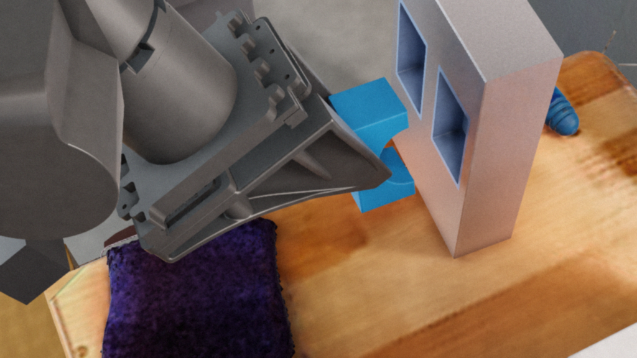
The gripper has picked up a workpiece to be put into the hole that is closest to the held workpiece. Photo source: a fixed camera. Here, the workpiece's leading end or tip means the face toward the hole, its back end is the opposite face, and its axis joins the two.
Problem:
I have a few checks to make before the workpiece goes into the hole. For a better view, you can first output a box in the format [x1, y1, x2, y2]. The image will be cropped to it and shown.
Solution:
[270, 0, 510, 240]
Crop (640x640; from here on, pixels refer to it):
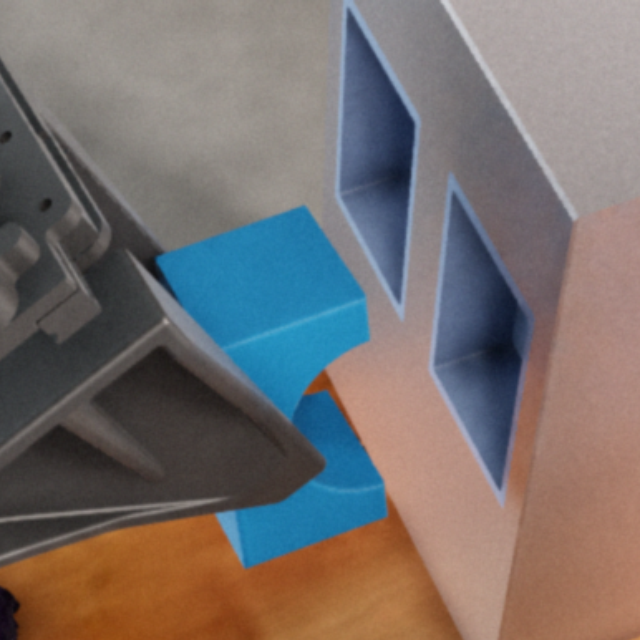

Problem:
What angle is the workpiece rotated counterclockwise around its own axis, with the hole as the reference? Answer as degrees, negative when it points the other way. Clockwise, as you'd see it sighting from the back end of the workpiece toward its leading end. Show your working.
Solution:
Across its leading end, its midline runs from x=317, y=317 to x=379, y=413
Matched to the hole, that would run from x=316, y=305 to x=379, y=425
So it's rolled about 14° counterclockwise
So: 14

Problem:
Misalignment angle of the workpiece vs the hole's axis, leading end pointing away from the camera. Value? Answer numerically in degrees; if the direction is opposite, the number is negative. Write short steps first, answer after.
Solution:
Leading end at x=347, y=364
10 mm back along its center line: x=299, y=381
If it were straight, that would be at x=299, y=380
The difference has a component of 0.1 px away from the camera
At about 1.17 px/mm, that's 0.1 / 1.17 = 0.1 mm
Its back end leans asin(0.1 / 10) = 1° that way, so its leading end points toward the camera
So: -1

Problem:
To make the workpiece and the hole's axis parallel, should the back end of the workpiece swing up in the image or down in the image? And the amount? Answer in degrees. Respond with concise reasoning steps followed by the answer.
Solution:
Leading end at x=347, y=364
10 mm back along its center line: x=299, y=381
If it were straight, that would be at x=299, y=380
The difference has a component of 0.5 px down in the image
At about 5.22 px/mm, that's 0.5 / 5.22 = 0.1 mm
Its back end leans asin(0.1 / 10) = 1° that way, so its leading end points up in the image
So: up, 1°

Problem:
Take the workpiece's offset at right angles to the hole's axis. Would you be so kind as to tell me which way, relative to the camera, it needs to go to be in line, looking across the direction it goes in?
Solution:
Away from the camera

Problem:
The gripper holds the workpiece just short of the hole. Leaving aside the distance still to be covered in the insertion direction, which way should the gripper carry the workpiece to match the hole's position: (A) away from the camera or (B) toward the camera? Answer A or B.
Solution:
A

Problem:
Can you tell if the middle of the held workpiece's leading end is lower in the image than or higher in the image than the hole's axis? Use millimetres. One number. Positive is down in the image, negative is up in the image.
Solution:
-5.0

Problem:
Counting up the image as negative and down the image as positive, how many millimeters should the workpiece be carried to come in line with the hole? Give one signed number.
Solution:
+5.0 mm

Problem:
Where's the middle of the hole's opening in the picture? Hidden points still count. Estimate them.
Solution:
x=477, y=346

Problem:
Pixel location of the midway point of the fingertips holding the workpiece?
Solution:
x=268, y=432

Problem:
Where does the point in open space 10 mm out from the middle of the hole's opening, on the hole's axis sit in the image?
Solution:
x=431, y=362

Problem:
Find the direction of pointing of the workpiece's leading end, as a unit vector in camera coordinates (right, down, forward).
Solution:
[0.93, -0.33, 0.14]

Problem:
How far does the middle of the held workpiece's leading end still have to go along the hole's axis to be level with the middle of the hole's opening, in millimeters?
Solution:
28.5 mm

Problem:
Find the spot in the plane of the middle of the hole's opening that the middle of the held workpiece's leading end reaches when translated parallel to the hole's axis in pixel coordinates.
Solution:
x=482, y=317
